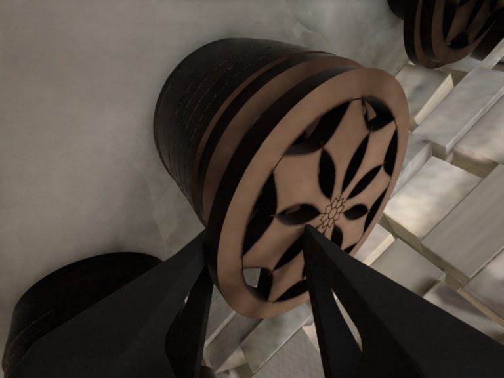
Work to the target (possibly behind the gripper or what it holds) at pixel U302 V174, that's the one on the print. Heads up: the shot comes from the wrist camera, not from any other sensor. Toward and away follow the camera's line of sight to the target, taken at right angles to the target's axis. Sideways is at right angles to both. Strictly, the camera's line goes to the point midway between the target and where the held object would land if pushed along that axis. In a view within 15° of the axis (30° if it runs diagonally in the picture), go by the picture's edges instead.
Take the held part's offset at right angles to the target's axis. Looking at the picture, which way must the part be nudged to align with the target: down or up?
Up

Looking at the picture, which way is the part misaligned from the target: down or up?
Down

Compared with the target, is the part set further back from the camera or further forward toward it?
Further forward

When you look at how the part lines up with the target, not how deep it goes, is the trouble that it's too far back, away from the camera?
No

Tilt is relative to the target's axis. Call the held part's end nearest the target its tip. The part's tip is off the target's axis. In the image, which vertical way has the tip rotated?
Down
